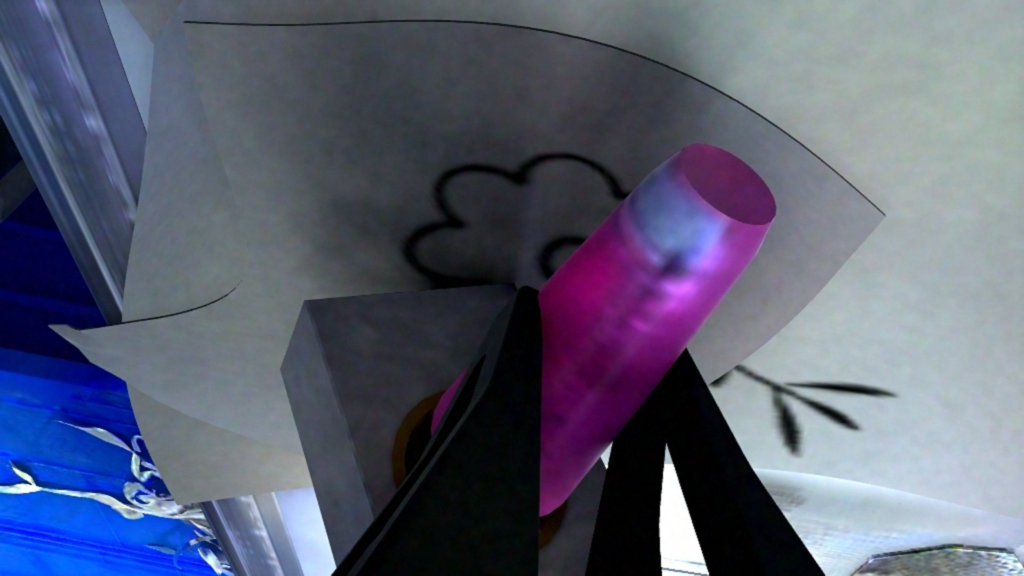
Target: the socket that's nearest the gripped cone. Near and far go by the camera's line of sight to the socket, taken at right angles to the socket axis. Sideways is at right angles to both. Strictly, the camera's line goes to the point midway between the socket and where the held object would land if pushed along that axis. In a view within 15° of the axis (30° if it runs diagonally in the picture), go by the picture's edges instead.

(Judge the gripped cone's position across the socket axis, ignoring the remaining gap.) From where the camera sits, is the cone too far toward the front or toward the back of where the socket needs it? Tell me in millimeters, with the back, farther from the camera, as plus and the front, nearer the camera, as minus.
+2.9 mm
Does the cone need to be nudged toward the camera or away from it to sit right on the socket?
Toward it
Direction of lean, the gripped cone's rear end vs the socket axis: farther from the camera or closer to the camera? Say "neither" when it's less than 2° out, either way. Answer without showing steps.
neither
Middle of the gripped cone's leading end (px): [507, 442]
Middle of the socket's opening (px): [483, 469]
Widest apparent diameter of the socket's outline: 165 px
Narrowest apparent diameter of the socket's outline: 137 px
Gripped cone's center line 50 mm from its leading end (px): [615, 315]
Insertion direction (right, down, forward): [-0.40, 0.61, 0.68]
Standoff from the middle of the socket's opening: 10.1 mm
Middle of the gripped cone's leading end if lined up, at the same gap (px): [499, 449]
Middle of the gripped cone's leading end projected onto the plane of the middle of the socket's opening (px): [490, 462]
